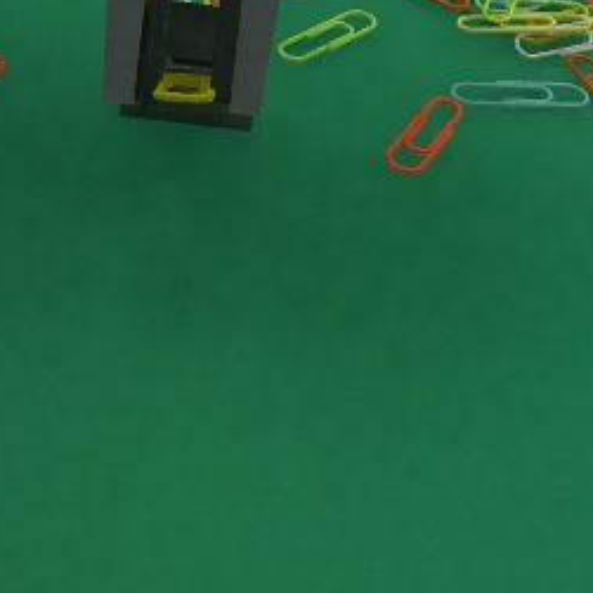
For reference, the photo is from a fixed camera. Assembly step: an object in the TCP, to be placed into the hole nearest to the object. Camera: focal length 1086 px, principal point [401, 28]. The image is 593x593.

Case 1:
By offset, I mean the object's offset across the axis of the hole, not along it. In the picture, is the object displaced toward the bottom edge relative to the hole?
Yes

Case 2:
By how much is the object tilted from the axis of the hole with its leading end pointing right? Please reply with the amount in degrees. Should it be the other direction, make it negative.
0

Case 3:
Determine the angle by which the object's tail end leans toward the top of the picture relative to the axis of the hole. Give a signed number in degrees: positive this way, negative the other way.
-1
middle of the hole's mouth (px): [196, 64]
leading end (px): [191, 77]
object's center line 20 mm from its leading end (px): [183, 89]
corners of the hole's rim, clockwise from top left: [167, 55], [227, 63], [225, 74], [165, 66]
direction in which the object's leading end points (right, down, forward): [-0.14, -0.03, 0.99]
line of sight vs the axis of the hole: 4°
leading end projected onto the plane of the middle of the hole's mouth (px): [191, 76]
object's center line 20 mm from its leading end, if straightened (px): [184, 86]
